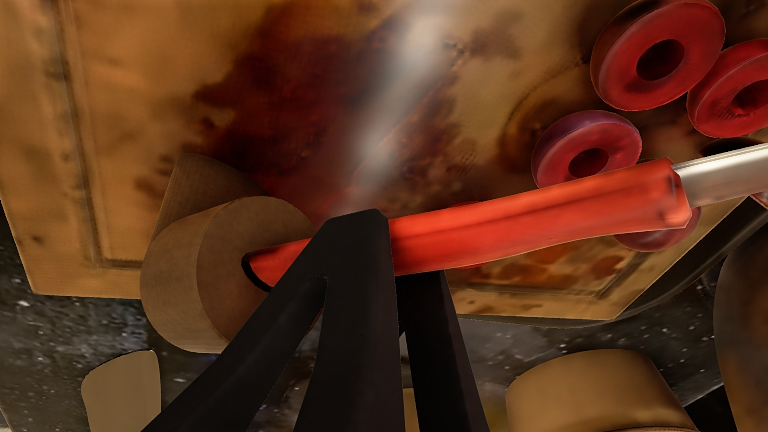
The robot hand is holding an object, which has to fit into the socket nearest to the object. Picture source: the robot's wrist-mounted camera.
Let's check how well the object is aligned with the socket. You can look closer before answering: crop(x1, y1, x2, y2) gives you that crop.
crop(120, 92, 460, 432)
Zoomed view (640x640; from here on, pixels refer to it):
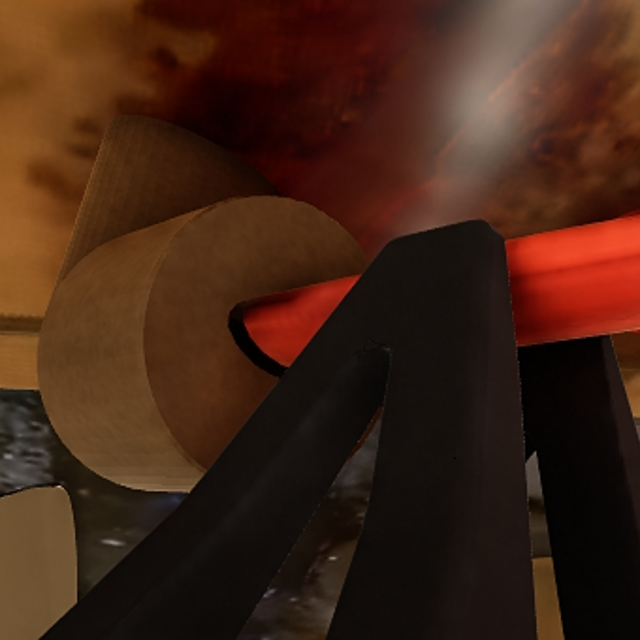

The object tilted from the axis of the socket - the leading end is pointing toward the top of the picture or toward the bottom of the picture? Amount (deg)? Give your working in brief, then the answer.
Leading end at x=285, y=337
30 mm back along its center line: x=452, y=307
If it were straight, that would be at x=443, y=313
The difference has a component of 4.5 px toward the top of the picture
At about 8.96 px/mm, that's 4.5 / 8.96 = 0.5 mm
Its rear end leans asin(0.5 / 30) = 1° that way, so its leading end points toward the bottom of the picture
=> 1° down

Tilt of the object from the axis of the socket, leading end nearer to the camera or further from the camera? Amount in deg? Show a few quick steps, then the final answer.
Leading end at x=285, y=337
30 mm back along its center line: x=452, y=307
If it were straight, that would be at x=443, y=313
The difference has a component of 9.8 px further from the camera
At about 6.31 px/mm, that's 9.8 / 6.31 = 1.6 mm
Its rear end leans asin(1.6 / 30) = 3° that way, so its leading end points nearer to the camera
=> 3° nearer

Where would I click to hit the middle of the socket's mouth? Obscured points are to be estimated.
x=282, y=339

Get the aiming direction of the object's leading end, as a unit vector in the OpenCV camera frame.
[-0.77, 0.18, 0.61]

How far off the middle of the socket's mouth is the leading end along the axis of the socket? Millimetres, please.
0.6 mm

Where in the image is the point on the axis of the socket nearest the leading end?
x=285, y=339

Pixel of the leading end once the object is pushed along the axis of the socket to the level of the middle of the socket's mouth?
x=282, y=338
